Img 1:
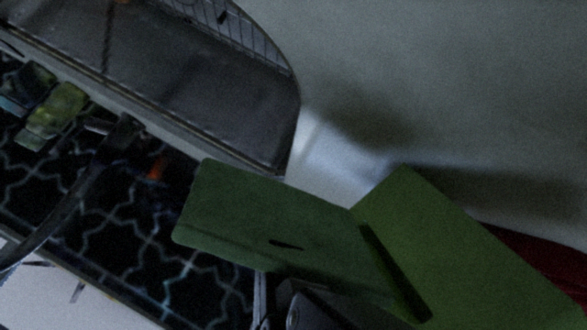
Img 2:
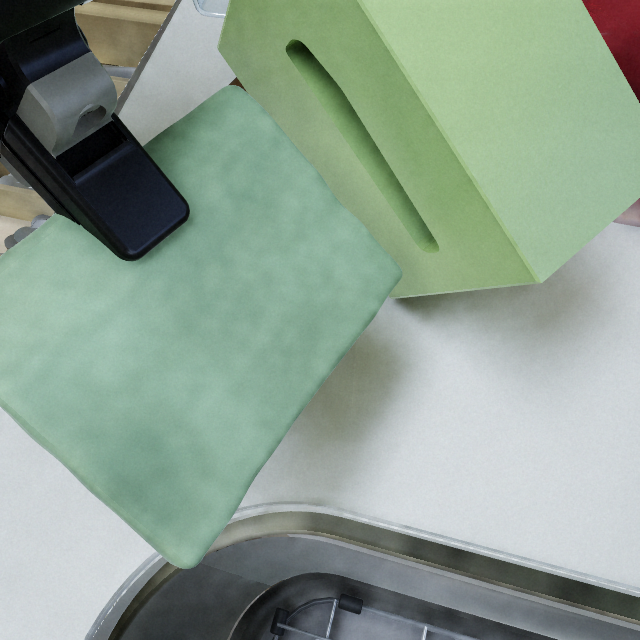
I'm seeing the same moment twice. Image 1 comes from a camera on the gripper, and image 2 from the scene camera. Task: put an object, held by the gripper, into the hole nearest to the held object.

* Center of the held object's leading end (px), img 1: x=365, y=252
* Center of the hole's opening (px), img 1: x=381, y=265
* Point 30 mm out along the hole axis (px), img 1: x=354, y=244
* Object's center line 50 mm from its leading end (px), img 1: x=289, y=227
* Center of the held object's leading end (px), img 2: x=318, y=181
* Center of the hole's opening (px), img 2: x=365, y=148
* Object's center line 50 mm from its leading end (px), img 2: x=216, y=288
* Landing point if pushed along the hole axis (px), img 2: x=364, y=148
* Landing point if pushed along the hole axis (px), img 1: x=382, y=265
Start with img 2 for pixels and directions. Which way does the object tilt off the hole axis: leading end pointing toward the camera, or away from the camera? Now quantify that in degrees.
Away, 20.3°
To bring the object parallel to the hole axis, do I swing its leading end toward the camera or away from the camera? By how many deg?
Toward, 20.3°
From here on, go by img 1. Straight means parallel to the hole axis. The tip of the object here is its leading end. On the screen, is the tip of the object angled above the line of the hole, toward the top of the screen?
Yes
